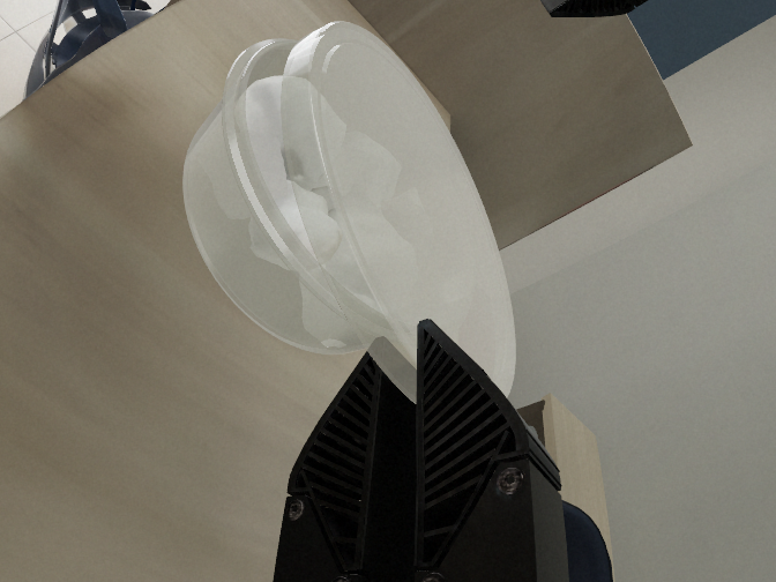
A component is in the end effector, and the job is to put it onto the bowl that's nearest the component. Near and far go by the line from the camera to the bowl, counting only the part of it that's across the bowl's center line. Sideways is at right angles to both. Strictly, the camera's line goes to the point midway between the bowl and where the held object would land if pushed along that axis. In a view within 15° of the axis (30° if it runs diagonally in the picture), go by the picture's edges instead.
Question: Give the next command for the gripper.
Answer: Swing the component's rear end 8.7° toward the top of the picture and 6.1° nearer to the camera, pivoting on its leading end. Move the component 23.1 mm toward the top of the picture and 23.8 mm further from the camera. Then push it straight on.
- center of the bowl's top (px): [378, 172]
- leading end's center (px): [416, 215]
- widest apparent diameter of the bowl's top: 338 px
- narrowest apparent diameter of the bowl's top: 166 px
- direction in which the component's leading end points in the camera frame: [-0.87, 0.35, 0.35]
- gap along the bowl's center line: 15.2 mm
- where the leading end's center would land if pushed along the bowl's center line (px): [386, 233]
